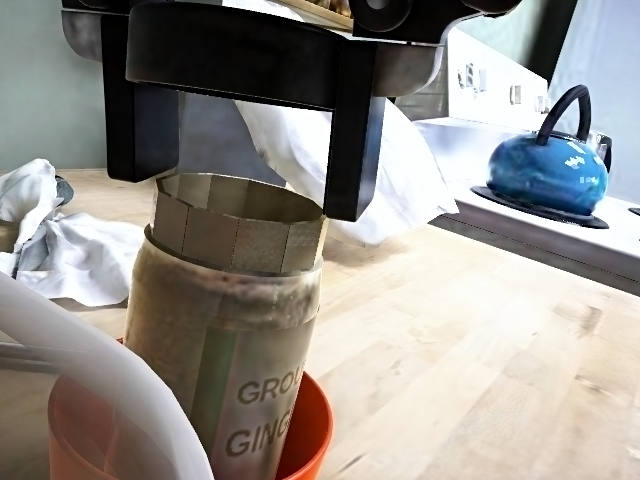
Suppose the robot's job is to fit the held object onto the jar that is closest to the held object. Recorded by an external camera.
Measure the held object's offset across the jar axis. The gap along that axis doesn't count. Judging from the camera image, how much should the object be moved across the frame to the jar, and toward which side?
5.0 mm toward the right
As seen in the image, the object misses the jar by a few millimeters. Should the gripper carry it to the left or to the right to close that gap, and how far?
To the right, 5.0 mm
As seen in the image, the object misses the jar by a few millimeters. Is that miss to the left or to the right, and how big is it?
To the left, 5.0 mm
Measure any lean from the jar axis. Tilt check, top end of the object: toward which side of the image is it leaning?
Left
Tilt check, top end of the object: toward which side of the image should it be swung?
Right
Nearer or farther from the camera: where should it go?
farther
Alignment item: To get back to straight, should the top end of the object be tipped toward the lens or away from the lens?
The top end should be tipped 4.6° toward the lens.
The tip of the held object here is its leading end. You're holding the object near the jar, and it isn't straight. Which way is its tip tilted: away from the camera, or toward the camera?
toward
